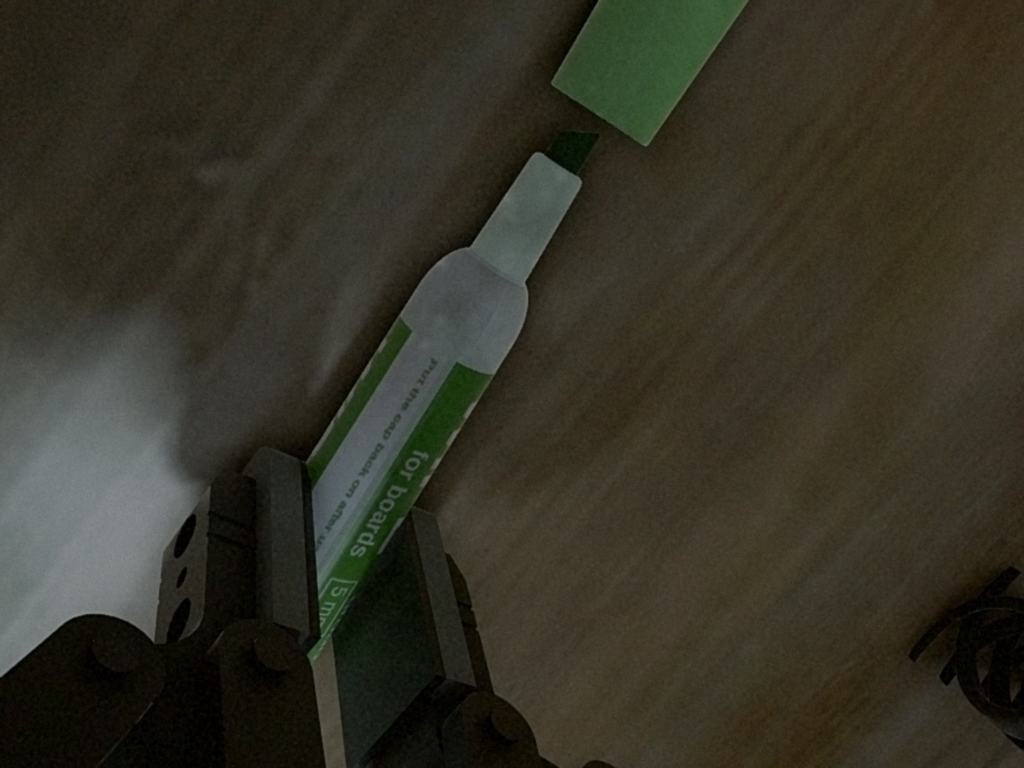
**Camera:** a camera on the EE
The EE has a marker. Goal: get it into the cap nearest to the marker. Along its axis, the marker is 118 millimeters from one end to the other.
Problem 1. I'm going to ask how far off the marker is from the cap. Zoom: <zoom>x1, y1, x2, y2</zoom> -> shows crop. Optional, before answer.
<zoom>390, 70, 710, 390</zoom>
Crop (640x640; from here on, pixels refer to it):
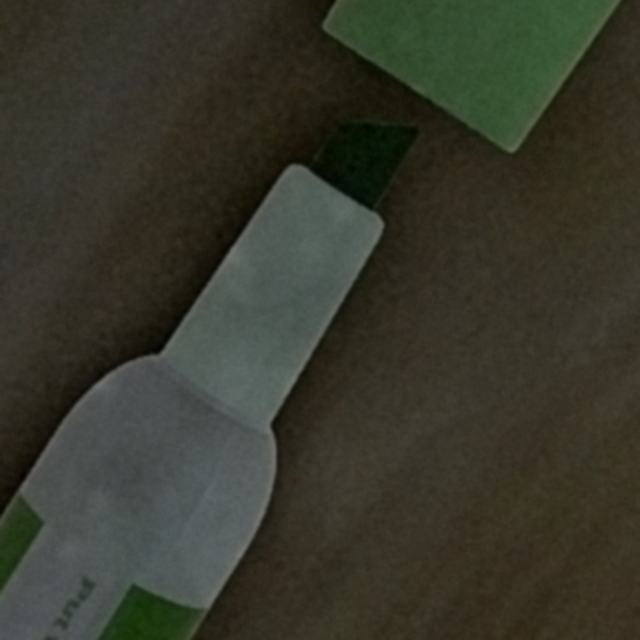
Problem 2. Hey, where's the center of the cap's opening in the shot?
(417, 91)
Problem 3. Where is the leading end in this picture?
(402, 116)
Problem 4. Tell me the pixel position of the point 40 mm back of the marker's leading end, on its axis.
(101, 591)
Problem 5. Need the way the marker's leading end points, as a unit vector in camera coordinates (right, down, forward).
[0.53, -0.82, -0.22]
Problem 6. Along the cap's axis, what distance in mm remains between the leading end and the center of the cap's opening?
2.0 mm
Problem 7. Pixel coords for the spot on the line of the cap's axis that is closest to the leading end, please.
(401, 116)
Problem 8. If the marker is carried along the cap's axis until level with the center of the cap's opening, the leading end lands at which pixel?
(418, 91)
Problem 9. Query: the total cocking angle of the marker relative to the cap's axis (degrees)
1°
